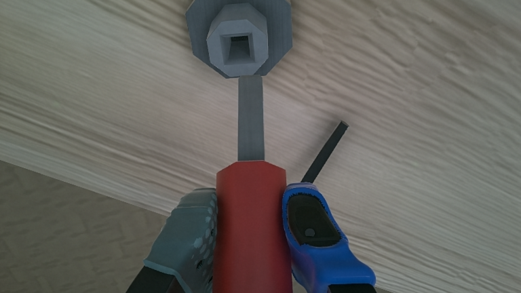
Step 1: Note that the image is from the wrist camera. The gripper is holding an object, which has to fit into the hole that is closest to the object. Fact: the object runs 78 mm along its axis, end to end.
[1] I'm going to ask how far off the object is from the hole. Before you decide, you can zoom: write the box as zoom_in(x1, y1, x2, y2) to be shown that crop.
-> zoom_in(130, 0, 370, 240)
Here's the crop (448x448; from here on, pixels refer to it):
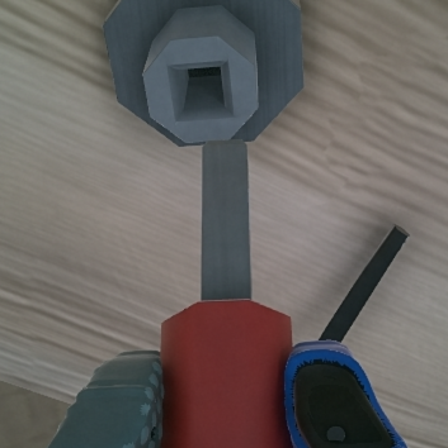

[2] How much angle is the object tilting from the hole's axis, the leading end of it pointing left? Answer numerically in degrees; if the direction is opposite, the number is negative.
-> 4.2

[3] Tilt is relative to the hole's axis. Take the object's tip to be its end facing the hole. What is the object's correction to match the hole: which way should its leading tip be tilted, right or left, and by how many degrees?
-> Right, 4.2 degrees

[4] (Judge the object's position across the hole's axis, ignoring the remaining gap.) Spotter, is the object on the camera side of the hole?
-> Yes

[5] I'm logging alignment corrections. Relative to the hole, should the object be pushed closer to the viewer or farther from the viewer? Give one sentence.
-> It should be pushed farther from the viewer.

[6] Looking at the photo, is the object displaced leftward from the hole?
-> No

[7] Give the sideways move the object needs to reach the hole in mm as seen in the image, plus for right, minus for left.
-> -6 mm

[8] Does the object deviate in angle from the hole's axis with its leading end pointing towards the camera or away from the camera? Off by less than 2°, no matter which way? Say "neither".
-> towards

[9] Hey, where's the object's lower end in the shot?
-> (225, 149)

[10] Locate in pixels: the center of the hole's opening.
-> (201, 91)

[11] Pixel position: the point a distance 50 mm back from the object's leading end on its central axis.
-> (229, 427)

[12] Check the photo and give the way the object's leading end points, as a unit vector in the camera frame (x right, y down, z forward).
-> [-0.02, -0.87, 0.50]

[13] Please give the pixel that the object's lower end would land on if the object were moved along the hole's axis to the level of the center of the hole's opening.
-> (230, 69)

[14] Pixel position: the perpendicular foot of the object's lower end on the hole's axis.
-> (190, 175)
